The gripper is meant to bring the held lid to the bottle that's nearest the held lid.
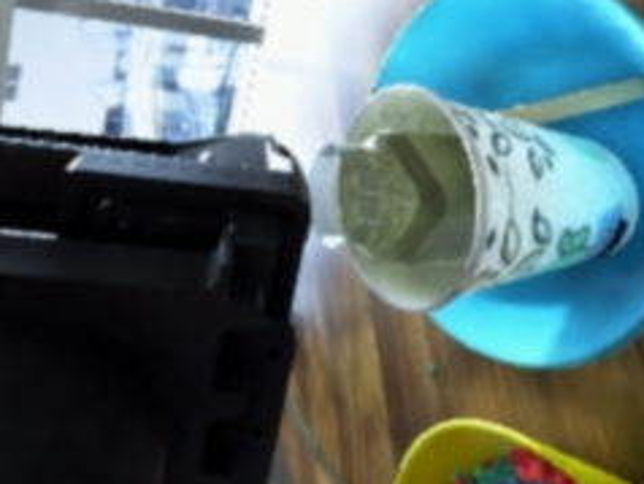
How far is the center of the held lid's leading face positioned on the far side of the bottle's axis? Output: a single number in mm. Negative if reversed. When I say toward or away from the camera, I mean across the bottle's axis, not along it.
14.7

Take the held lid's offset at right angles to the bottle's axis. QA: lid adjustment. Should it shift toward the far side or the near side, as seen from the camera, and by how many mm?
Near side, 14.7 mm

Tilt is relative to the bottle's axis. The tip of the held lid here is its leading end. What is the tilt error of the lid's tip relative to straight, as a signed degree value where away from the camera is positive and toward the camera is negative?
+7°

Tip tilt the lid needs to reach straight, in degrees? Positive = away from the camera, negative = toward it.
-7°

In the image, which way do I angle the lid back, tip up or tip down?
Tip down

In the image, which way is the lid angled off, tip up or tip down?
Tip up

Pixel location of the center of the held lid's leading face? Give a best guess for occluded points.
[276, 199]

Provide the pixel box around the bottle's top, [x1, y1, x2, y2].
[306, 143, 360, 248]

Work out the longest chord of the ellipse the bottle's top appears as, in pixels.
105 px

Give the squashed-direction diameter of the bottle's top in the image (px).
54 px

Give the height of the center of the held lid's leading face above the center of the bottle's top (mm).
15.9 mm

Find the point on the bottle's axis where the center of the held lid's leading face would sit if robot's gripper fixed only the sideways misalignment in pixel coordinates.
[294, 193]

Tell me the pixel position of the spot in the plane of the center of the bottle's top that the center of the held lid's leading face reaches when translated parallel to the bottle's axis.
[312, 199]
